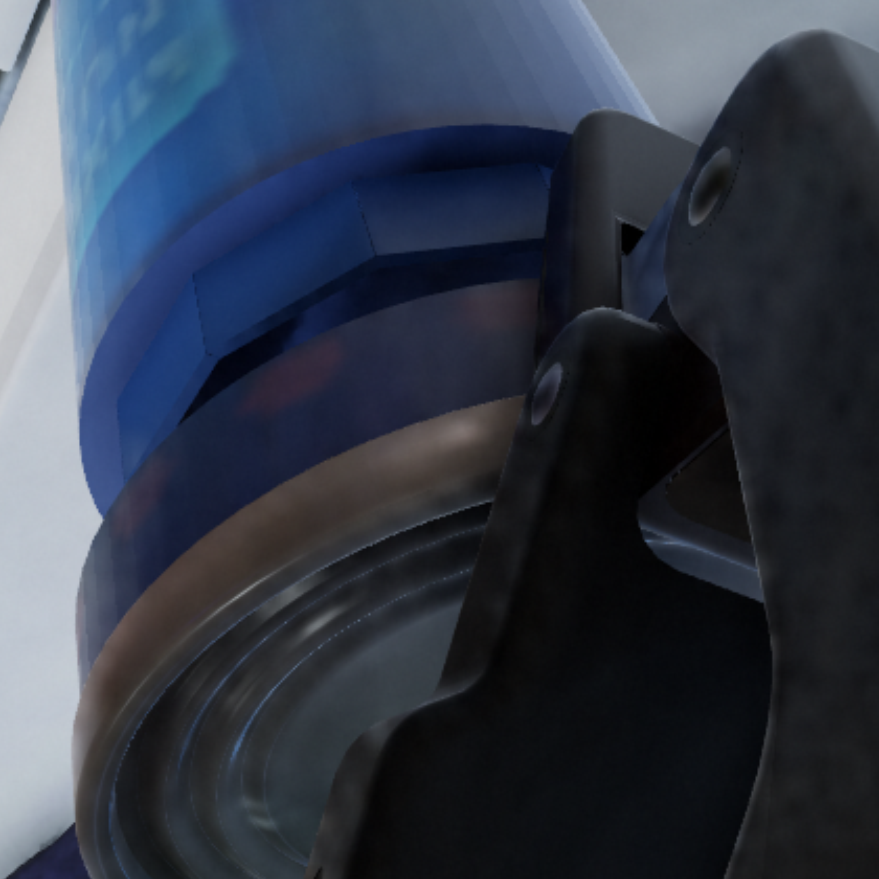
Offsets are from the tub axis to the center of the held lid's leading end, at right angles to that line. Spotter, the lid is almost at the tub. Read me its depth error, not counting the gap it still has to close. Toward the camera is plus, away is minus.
+3.1 mm
